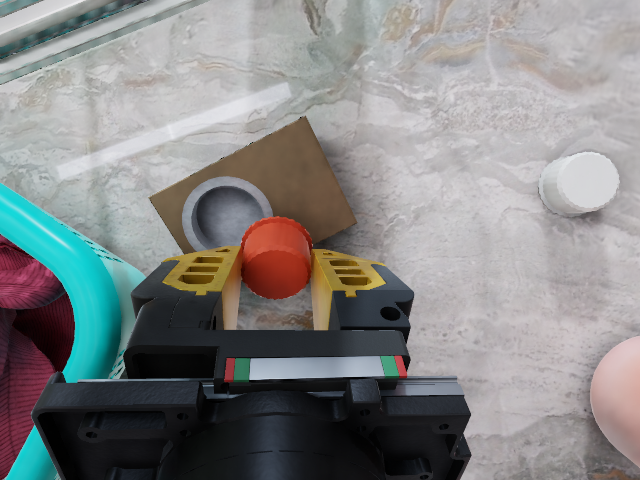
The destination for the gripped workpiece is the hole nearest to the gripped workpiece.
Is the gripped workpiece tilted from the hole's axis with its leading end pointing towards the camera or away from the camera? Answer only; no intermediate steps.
towards

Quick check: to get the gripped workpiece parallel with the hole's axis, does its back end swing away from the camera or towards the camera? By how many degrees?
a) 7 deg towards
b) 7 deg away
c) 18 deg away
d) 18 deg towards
d

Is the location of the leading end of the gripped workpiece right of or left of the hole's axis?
right

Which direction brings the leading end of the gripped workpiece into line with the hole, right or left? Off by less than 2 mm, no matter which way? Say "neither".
left
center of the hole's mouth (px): (228, 221)
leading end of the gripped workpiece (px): (276, 246)
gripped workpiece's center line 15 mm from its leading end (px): (276, 266)
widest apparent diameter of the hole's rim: 74 px
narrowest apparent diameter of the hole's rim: 69 px
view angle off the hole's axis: 16 deg
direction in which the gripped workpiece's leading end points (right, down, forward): [-0.07, -0.57, 0.82]
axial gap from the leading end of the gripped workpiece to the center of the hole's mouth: 17 mm
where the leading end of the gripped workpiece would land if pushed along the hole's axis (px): (277, 236)
